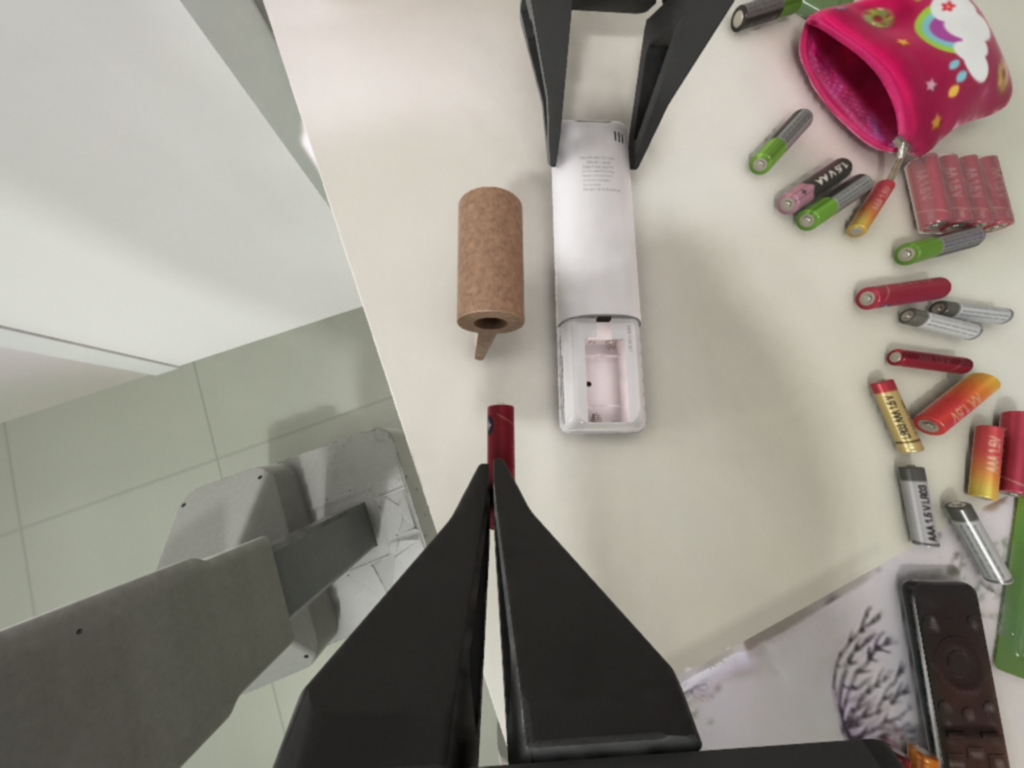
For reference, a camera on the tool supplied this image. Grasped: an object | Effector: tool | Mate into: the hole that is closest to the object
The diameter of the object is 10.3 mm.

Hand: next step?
Move the object 3.7 mm left and 3.9 mm away from the camera. Then push it straight in.
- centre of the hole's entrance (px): (490, 323)
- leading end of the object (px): (500, 403)
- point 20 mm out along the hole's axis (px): (491, 372)
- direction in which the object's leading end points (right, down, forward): [-0.01, -0.98, 0.18]
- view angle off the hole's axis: 71 degrees
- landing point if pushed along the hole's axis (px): (500, 320)
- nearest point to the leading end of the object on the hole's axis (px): (491, 404)
